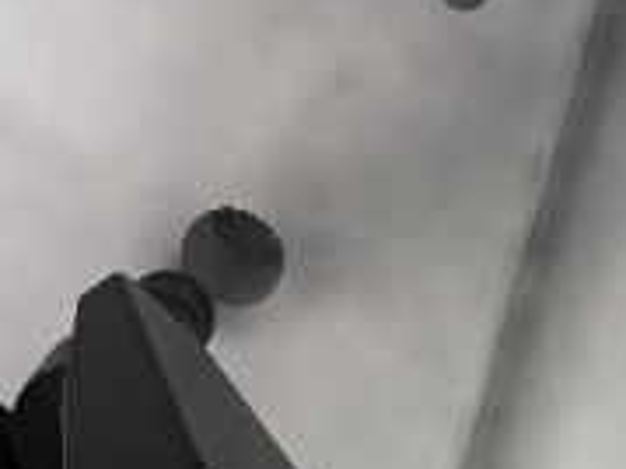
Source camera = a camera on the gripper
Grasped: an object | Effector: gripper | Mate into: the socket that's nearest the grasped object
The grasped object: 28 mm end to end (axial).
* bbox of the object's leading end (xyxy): [124, 268, 217, 357]
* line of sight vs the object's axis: 24°
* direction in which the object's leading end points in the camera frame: [0.27, -0.26, 0.93]
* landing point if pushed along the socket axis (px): [177, 302]
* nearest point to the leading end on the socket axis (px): [225, 267]

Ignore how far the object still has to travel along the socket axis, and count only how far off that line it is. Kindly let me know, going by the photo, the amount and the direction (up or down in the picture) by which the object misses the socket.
Down, 5.0 mm

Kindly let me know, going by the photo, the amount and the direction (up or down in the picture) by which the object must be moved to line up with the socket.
Up, 5.0 mm

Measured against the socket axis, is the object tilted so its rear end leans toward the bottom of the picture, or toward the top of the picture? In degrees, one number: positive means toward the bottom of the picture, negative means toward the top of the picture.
-5
